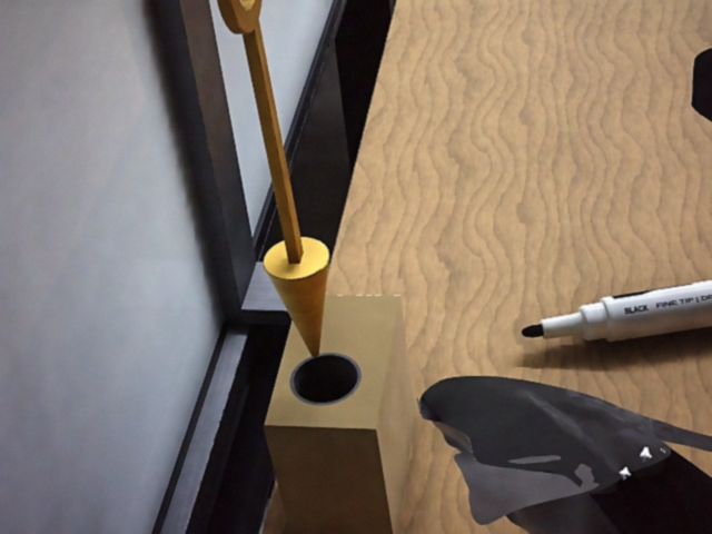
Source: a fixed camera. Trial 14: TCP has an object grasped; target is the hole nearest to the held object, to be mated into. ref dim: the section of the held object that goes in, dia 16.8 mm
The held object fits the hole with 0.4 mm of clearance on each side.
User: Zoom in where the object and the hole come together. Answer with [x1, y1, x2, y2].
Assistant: [190, 190, 420, 420]
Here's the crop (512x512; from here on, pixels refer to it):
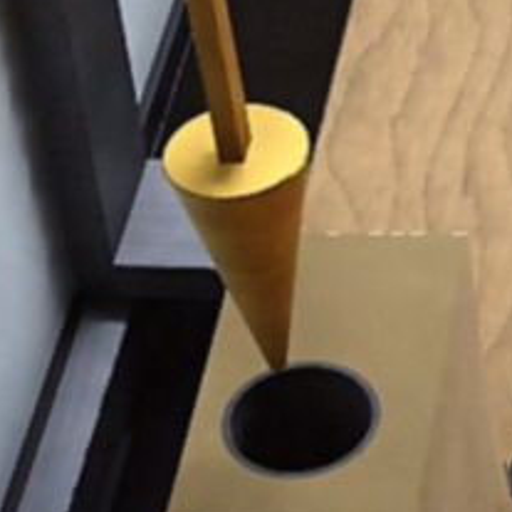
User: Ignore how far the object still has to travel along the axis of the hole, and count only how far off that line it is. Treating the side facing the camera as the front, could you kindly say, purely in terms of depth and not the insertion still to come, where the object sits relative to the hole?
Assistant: Behind it
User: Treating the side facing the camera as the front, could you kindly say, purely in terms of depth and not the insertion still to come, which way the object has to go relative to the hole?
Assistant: Toward the front
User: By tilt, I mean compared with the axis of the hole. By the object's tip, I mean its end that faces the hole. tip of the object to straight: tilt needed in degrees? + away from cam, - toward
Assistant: +2°
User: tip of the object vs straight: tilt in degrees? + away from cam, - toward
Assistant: -2°
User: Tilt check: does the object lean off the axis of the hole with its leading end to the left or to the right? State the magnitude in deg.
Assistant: 0°
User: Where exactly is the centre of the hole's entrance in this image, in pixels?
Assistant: x=300, y=418
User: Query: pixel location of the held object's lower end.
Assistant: x=278, y=366
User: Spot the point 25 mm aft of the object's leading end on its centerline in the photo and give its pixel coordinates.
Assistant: x=247, y=210
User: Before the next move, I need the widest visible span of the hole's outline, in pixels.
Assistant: 145 px
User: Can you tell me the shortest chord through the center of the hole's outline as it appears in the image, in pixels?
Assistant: 104 px
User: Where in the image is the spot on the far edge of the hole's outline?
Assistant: x=290, y=368
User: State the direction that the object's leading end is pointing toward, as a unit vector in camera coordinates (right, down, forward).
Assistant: [0.12, 0.77, 0.63]
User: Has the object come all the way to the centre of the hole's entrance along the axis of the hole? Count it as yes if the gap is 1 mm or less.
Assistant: No
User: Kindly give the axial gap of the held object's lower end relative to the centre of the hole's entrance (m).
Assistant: 0.0077 m
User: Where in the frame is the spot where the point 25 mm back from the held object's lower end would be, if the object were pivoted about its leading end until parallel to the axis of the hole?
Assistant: x=248, y=214
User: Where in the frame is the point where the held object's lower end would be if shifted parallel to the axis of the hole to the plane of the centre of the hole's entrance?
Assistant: x=286, y=411
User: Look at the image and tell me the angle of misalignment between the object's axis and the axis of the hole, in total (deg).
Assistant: 2°
